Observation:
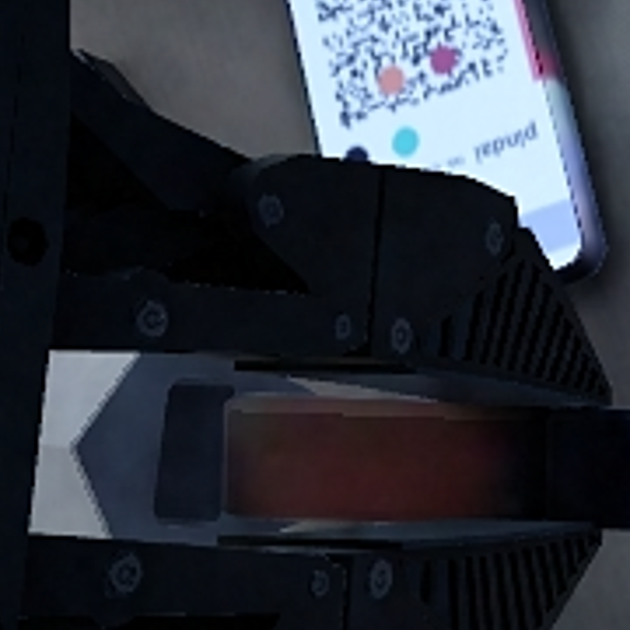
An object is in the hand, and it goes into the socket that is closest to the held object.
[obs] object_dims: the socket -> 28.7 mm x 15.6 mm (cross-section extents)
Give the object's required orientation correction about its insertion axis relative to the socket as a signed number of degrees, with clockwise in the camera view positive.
7°
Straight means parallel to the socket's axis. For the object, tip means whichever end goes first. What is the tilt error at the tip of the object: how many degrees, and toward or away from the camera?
7° toward the camera
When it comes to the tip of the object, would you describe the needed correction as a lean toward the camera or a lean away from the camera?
Away
